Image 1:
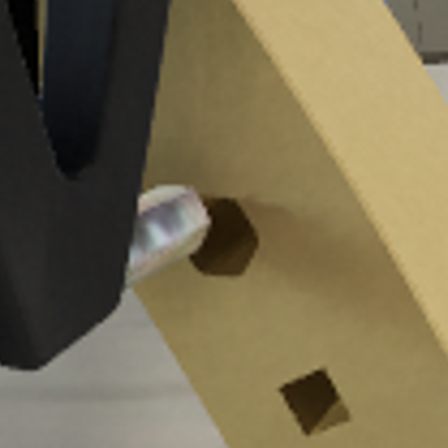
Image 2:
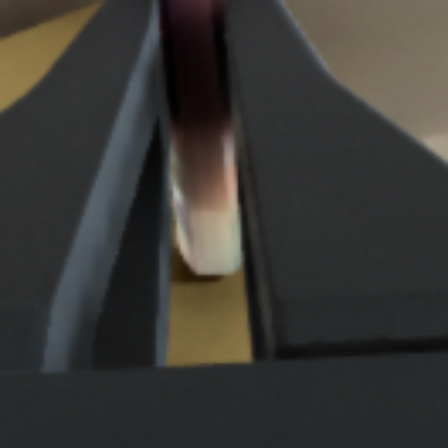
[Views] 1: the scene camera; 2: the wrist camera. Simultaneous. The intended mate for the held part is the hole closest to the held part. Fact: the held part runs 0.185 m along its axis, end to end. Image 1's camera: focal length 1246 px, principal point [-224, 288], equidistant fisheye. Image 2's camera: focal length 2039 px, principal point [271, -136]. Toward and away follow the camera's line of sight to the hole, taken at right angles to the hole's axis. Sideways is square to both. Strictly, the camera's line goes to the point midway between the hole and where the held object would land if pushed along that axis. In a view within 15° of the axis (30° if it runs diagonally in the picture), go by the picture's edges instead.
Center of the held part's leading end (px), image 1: [181, 218]
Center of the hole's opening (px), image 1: [216, 236]
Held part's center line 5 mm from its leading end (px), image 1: [157, 229]
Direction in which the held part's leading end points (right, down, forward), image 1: [0.73, -0.27, 0.63]
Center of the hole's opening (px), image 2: [196, 251]
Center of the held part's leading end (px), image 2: [216, 250]
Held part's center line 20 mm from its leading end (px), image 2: [204, 119]
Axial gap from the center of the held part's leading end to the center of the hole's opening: 3.0 mm
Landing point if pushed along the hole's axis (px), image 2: [218, 271]
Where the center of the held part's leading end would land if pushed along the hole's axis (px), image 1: [194, 208]
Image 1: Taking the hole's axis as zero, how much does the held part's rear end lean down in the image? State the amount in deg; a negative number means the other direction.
-6
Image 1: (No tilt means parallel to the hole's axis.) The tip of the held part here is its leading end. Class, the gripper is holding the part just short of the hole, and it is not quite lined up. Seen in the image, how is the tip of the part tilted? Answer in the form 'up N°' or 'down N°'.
down 6°
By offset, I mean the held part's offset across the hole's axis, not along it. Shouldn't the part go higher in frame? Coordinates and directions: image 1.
No
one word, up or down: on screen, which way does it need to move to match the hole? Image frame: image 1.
down
